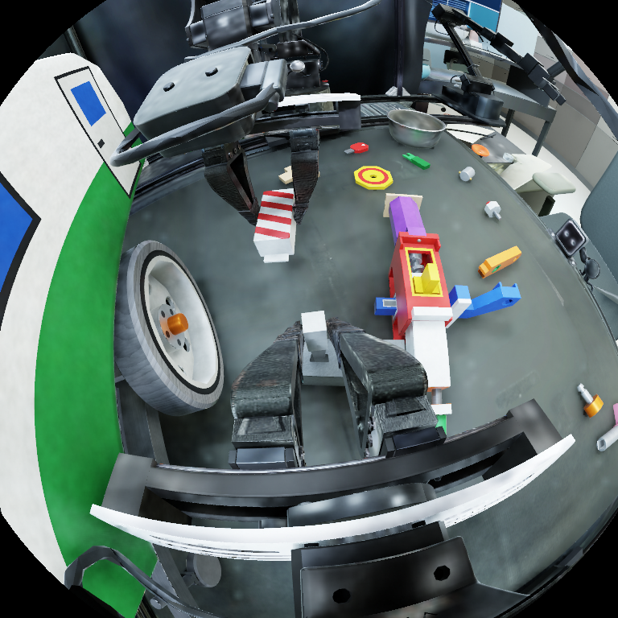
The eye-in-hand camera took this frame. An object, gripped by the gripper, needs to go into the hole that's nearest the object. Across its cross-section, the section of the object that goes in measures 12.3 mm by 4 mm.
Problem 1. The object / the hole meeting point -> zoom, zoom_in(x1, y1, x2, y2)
zoom_in(270, 300, 370, 400)
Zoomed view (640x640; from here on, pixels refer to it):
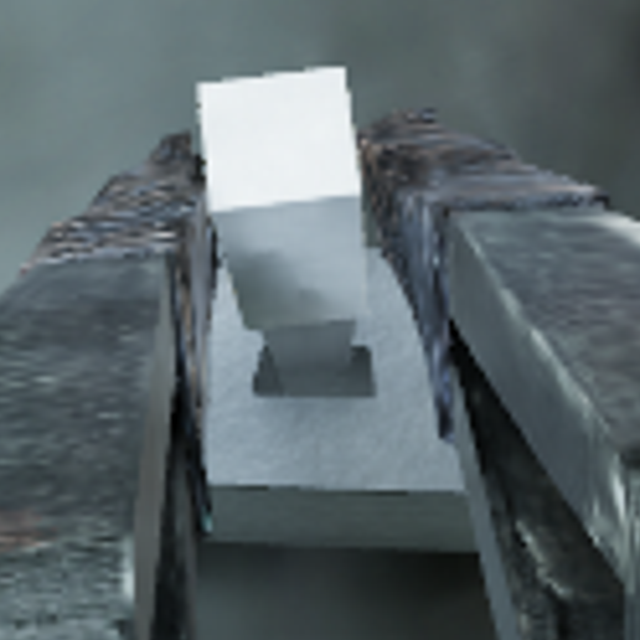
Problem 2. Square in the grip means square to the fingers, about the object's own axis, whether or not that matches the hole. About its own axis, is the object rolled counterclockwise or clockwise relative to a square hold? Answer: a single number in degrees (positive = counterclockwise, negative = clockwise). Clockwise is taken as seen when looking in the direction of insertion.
0.2
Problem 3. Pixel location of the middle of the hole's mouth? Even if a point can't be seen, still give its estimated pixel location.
(314, 370)
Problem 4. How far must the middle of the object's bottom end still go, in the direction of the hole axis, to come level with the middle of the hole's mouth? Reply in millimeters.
0.1 mm
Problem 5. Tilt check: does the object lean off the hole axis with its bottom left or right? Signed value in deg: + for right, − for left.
-1.4
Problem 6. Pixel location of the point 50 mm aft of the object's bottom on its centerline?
(288, 206)
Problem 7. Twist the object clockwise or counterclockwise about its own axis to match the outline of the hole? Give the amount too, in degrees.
Clockwise, 9.6°
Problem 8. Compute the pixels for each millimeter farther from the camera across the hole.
7.9
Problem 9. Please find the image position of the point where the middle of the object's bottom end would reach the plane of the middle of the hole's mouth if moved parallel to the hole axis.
(313, 356)
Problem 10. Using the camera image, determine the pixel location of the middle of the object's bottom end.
(313, 356)
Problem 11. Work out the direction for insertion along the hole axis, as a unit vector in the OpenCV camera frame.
[0.11, 0.44, 0.89]
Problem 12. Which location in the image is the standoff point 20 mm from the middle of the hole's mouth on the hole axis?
(302, 323)
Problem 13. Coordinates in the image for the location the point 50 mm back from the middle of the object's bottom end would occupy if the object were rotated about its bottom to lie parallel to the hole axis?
(276, 211)
